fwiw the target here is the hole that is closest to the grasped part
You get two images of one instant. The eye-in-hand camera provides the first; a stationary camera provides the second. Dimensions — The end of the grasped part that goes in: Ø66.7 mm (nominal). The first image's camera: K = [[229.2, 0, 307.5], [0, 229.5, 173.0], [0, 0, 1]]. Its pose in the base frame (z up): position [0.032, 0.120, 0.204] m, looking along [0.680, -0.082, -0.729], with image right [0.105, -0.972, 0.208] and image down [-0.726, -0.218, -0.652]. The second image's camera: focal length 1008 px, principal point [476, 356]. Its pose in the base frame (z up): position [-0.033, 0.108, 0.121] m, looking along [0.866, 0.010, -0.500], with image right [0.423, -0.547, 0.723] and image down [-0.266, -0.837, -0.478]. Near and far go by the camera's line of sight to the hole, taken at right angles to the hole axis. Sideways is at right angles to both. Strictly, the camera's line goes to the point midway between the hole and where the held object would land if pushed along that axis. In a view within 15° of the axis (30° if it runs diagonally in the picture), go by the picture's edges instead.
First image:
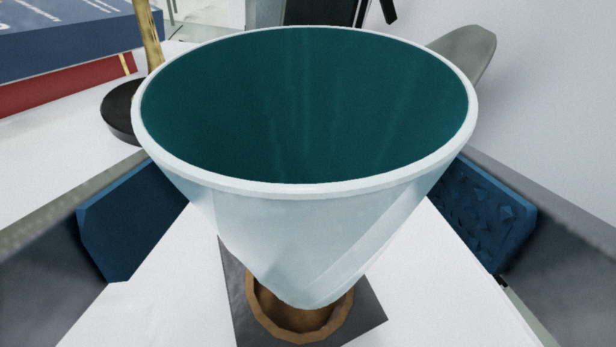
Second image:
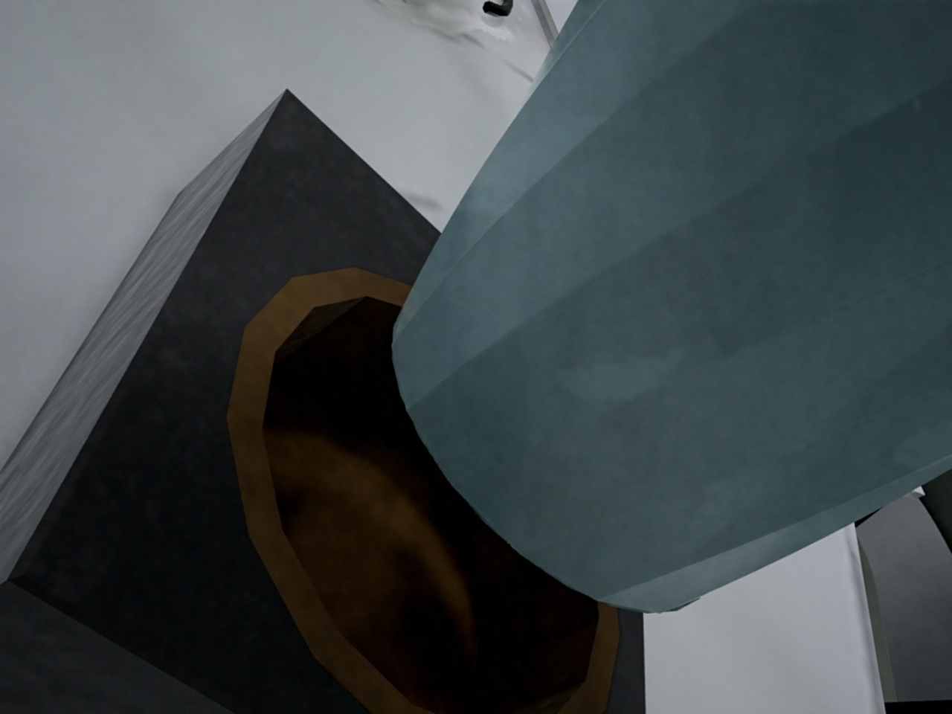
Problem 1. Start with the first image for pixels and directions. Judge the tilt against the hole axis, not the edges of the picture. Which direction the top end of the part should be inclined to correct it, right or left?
It should be inclined to the right.
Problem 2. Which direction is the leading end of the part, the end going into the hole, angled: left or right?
right
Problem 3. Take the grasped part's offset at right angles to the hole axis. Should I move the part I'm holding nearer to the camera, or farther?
I should move it nearer.
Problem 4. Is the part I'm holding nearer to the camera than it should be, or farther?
It's farther than it should be.
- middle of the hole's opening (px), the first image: [301, 275]
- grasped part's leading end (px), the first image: [308, 260]
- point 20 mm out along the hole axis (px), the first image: [307, 265]
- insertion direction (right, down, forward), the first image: [-0.21, 0.65, 0.73]
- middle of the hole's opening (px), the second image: [451, 496]
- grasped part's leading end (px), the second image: [563, 432]
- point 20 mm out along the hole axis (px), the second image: [553, 438]
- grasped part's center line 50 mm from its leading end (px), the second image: [827, 174]
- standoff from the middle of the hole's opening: 20.0 mm
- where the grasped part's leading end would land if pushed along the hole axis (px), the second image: [463, 489]
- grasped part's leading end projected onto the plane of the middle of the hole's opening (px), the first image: [302, 270]
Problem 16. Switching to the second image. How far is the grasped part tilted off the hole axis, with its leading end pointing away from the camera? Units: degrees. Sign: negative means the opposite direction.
+2
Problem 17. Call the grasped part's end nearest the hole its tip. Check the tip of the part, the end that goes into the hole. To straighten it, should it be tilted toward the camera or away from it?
Toward the camera
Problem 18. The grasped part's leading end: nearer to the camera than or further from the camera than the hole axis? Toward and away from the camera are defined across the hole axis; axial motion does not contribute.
further
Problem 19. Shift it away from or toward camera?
Toward
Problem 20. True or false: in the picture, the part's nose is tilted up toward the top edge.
False
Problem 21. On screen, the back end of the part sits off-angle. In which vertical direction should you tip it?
Down
